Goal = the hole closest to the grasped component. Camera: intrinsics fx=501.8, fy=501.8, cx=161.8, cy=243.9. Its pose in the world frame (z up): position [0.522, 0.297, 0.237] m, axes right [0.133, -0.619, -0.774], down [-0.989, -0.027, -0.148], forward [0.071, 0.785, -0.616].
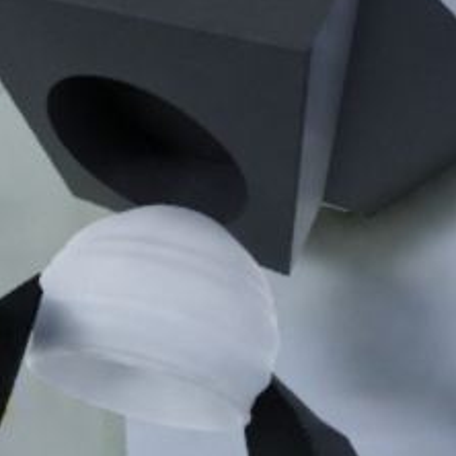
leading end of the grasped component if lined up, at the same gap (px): (115, 210)
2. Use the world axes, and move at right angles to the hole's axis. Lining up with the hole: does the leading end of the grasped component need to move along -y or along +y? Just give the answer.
+y
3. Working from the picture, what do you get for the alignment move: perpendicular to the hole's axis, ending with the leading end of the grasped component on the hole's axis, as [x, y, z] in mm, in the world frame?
[5.7, 15.7, 11.9]
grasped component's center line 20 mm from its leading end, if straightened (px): (145, 299)
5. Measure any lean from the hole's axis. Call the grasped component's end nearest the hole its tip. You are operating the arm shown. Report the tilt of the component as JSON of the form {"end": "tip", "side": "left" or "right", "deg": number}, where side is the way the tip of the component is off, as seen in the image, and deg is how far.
{"end": "tip", "side": "left", "deg": 10}
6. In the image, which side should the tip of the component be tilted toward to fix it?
Right
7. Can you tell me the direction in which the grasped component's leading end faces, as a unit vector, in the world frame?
[0.89, 0.26, -0.36]
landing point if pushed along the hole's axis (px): (206, 185)
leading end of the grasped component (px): (178, 237)
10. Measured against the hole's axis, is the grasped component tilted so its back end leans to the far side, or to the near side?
near side
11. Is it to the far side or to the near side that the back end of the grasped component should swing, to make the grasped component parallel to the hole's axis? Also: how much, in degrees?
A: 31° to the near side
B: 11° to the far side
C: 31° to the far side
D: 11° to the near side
B
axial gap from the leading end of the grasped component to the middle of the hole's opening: 18.3 mm
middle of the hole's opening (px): (144, 161)
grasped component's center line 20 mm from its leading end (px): (161, 301)
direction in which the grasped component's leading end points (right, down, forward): [0.24, -0.84, 0.49]
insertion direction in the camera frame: [0.45, -0.83, 0.33]
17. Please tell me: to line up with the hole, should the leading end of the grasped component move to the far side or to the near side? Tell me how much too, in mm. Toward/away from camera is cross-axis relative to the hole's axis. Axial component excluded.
6.7 mm to the far side
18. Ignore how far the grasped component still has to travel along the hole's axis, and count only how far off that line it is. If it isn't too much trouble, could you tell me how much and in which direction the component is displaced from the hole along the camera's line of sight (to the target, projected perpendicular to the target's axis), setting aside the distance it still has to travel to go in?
6.7 mm toward the camera
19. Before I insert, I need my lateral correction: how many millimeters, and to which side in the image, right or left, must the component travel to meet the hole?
19.3 mm, left
